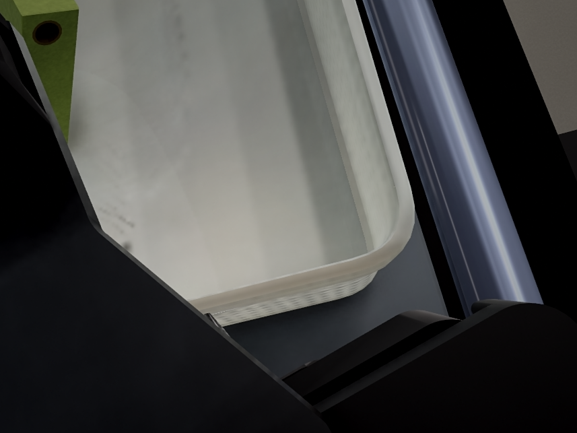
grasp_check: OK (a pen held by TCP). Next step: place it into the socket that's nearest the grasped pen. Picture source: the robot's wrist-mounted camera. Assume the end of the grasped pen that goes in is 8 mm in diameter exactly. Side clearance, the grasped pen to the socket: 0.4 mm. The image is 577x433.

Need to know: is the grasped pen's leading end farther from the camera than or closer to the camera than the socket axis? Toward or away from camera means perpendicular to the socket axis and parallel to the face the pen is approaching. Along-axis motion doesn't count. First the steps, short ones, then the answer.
Leading end at [206, 313], socket at [47, 33]
Gap along the axis ≈ 120.3 mm
Pushed straight in, it lands at [50, 36]
Its miss has a component of 4.4 px farther from the camera
Scale that way ≈ 2.14 px/mm
Offset = 4.4 / 2.14 = 2.1 mm
=> Farther
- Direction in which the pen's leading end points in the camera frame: [-0.46, -0.81, 0.35]
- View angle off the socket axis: 45°
